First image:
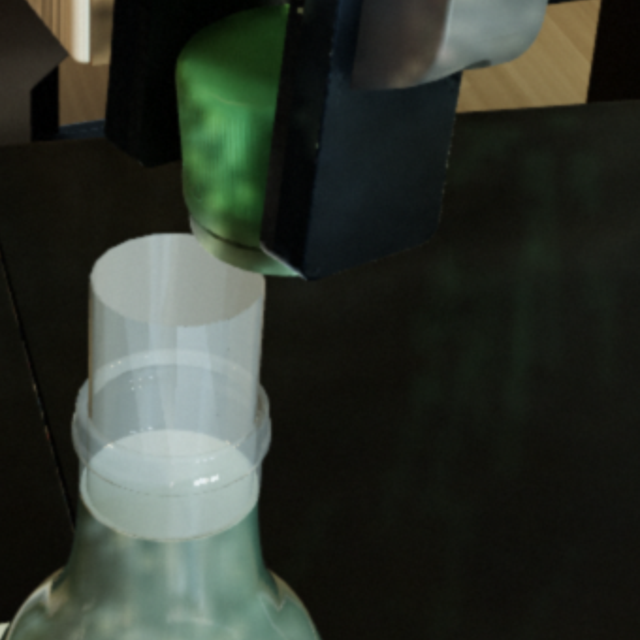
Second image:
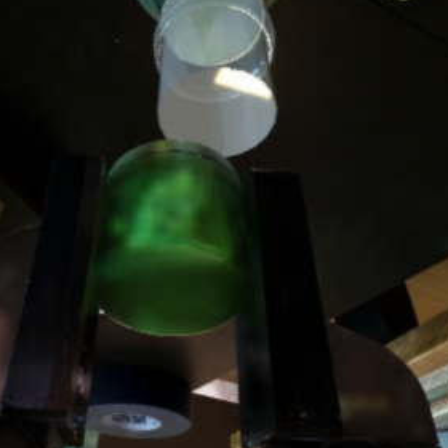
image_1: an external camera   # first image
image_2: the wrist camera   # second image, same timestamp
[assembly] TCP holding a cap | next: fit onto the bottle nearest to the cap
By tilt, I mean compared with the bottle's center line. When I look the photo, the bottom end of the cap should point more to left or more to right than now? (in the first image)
left

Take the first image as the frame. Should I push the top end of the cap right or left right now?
Right

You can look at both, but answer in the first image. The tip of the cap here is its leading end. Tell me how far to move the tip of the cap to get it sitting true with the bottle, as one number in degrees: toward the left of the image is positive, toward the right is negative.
6°

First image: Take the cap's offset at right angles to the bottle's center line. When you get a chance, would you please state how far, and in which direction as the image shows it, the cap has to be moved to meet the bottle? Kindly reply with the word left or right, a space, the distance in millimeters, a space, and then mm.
left 14 mm

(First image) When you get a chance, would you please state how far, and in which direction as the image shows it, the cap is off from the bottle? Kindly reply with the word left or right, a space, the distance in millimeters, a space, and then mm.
right 14 mm

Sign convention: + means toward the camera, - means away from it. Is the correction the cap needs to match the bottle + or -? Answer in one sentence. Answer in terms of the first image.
The correction is +.

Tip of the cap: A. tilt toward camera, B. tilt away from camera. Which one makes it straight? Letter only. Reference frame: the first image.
A

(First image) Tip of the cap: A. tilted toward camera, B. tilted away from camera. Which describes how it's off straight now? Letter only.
B

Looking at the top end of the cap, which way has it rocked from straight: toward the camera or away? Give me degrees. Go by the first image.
Toward the camera, 5°
